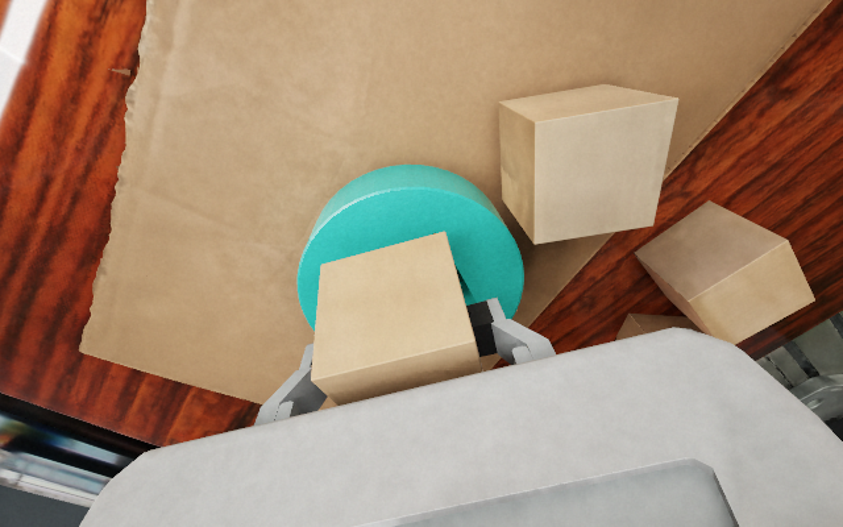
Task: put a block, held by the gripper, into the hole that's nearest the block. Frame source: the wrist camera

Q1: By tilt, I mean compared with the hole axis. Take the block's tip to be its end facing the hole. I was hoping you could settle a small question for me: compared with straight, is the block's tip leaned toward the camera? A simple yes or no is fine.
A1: Yes
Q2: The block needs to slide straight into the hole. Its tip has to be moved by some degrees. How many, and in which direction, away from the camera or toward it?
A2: 14.7 degrees, away from the camera.
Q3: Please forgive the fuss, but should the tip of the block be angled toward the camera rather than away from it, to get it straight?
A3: No
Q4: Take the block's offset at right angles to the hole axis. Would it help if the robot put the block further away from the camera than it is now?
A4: Yes
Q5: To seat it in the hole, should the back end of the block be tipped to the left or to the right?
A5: left
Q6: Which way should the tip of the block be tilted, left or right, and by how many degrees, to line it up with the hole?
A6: Right, 4.0 degrees
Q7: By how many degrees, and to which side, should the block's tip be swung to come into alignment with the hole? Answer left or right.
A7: 4.0 degrees, right
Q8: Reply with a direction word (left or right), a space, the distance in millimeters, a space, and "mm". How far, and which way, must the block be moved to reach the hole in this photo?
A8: right 7.1 mm
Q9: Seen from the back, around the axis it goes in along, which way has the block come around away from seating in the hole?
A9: Clockwise
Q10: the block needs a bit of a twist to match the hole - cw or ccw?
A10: ccw
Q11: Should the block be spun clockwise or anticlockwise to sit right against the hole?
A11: anticlockwise
